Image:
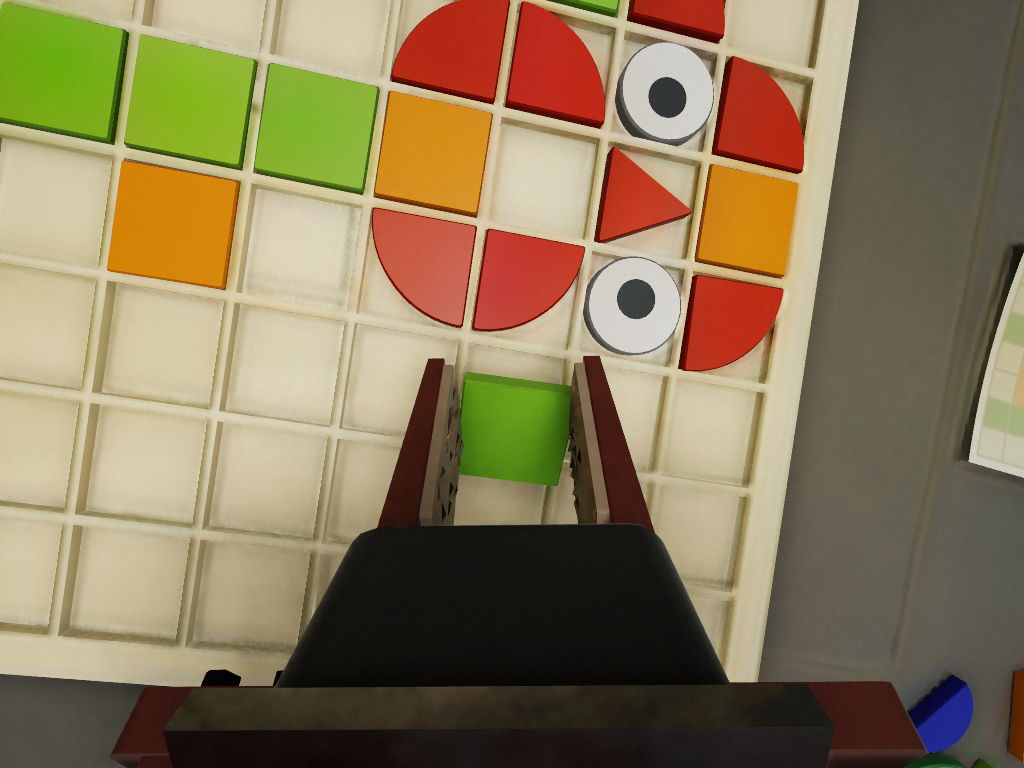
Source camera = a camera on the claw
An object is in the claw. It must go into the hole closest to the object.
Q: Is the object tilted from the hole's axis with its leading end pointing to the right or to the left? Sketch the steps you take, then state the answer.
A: Leading end at (513, 426)
10 mm back along its center line: (513, 450)
If it were straight, that would be at (519, 431)
The difference has a component of 5.3 px to the left
At about 4.44 px/mm, that's 5.3 / 4.44 = 1.2 mm
Its tail end leans asin(1.2 / 10) = 7° that way, so its leading end points to the right
Answer: Right
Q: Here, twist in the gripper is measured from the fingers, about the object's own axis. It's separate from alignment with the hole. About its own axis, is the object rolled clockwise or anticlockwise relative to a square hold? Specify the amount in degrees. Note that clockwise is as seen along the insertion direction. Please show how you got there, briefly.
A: Across its leading end, its midline runs from (459, 419) to (566, 433)
Square in the fingers, that would run from (459, 427) to (567, 426)
So it's rolled about 10° clockwise
Answer: Clockwise, 10 degrees
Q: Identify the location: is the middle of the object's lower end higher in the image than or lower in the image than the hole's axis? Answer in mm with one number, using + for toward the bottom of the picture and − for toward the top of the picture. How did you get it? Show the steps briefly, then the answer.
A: Leading end at (513, 426), hole at (509, 401)
Gap along the axis ≈ 8.9 mm
Pushed straight in, it lands at (508, 423)
Its miss has a component of 21.2 px toward the bottom of the picture
Scale that way ≈ 3.85 px/mm
Offset = 21.2 / 3.85 = 5.5 mm
Answer: 5.5
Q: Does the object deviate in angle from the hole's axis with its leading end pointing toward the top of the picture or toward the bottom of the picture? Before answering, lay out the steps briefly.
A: Leading end at (513, 426)
10 mm back along its center line: (513, 450)
If it were straight, that would be at (519, 431)
The difference has a component of 19.2 px toward the bottom of the picture
At about 4.46 px/mm, that's 19.2 / 4.46 = 4.3 mm
Its tail end leans asin(4.3 / 10) = 25° that way, so its leading end points toward the top of the picture
Answer: Up
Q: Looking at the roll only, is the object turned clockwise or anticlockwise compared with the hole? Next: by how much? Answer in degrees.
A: Anticlockwise, 2 degrees
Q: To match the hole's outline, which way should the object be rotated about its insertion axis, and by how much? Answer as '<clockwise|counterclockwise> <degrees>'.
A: clockwise 2
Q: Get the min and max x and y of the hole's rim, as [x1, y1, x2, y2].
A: [451, 341, 567, 460]
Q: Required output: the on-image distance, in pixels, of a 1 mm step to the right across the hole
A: 3.8
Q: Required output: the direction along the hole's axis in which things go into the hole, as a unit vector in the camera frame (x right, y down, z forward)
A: [-0.12, -0.03, 0.99]
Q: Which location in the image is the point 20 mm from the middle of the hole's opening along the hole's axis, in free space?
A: (520, 407)
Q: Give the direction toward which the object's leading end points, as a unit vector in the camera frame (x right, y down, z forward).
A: [0.01, -0.46, 0.89]
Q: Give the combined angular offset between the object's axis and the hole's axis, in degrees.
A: 27 degrees
